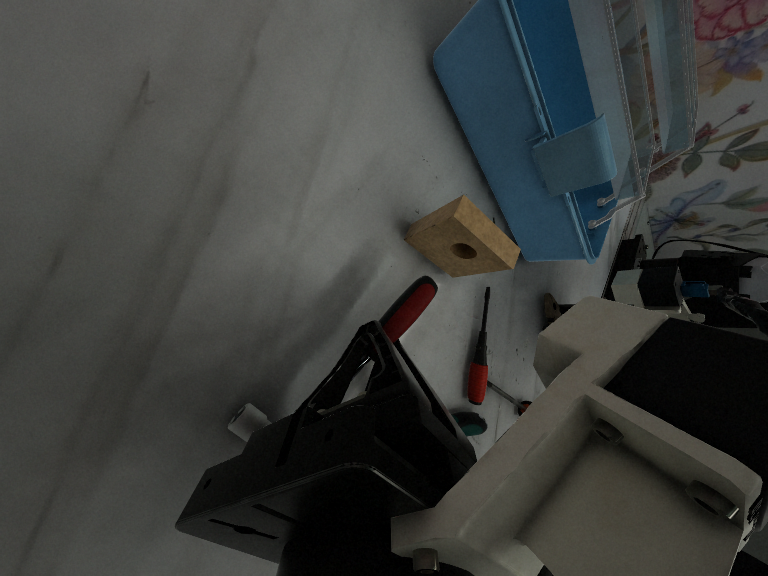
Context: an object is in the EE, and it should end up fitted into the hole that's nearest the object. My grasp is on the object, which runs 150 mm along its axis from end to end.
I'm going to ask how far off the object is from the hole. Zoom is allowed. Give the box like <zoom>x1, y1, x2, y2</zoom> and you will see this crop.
<zoom>330, 200, 510, 380</zoom>
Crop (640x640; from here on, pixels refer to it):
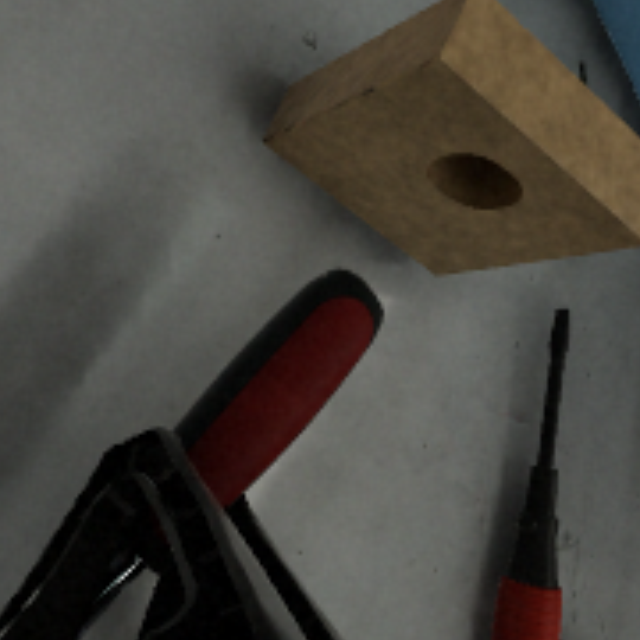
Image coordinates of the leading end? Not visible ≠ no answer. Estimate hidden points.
[362, 286]
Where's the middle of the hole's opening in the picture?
[473, 182]
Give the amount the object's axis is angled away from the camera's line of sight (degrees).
67 deg
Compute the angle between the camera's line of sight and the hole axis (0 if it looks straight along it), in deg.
59 deg
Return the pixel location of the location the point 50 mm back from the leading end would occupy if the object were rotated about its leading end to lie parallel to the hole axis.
[257, 516]
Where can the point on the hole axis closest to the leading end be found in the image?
[415, 317]
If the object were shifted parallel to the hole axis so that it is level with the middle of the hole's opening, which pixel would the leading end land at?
[424, 151]
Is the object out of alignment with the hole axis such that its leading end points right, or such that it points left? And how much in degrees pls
Right, 16 deg
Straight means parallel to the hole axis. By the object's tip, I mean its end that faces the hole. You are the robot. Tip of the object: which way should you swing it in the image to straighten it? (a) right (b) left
b
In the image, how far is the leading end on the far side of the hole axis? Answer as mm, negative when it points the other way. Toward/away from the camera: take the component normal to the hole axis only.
-5
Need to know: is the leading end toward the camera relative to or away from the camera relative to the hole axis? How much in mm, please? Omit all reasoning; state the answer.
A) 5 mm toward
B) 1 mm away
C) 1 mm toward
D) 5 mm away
A
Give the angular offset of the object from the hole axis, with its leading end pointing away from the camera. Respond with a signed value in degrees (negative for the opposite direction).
2
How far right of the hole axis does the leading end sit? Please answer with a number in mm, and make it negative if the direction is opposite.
-12
